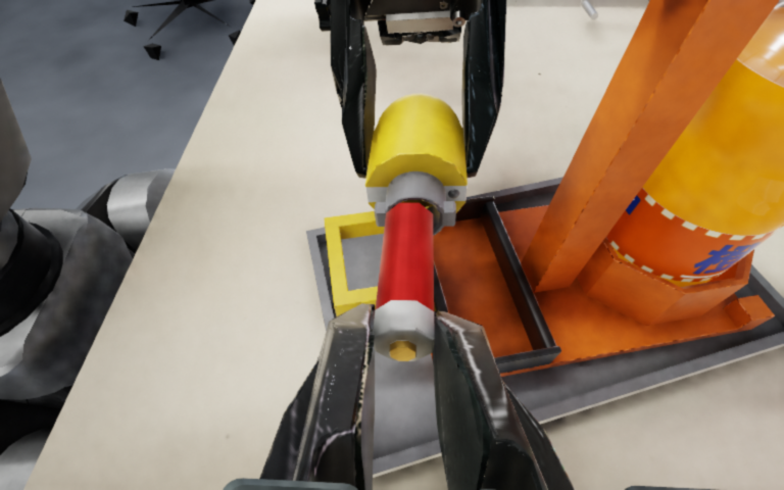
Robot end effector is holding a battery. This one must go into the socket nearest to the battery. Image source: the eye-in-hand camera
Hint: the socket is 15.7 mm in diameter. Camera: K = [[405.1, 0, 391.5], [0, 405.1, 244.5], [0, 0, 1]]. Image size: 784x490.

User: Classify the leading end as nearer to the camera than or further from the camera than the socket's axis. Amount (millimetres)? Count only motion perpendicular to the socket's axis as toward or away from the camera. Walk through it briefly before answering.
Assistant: Leading end at (409, 219), socket at (415, 219)
Gap along the axis ≈ 4.6 mm
Pushed straight in, it lands at (410, 208)
Its miss has a component of 11.2 px nearer to the camera
Scale that way ≈ 2.21 px/mm
Offset = 11.2 / 2.21 = 5.1 mm
=> Nearer, 5.1 mm
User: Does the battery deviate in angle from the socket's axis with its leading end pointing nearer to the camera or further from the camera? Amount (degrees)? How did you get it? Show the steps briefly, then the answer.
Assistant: If it were straight, the battery would be seen about 46° from end-on
It's seen about 42° from end-on
Its back end leans 46 - 42 = 4° nearer to the camera, so its leading end points further from the camera
=> Further, 4°
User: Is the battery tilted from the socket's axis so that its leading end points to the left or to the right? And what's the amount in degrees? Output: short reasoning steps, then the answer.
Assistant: Leading end at (409, 219)
30 mm back along its center line: (405, 298)
If it were straight, that would be at (405, 303)
The difference has a component of 0.4 px to the right
At about 3.93 px/mm, that's 0.4 / 3.93 = 0.1 mm
Its back end leans asin(0.1 / 30) = 0° that way
=> 0°
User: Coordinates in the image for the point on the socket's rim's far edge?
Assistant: (414, 237)
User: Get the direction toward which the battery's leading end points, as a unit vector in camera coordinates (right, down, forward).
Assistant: [0.06, -0.71, 0.70]
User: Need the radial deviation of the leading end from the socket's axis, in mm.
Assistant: 5.3 mm
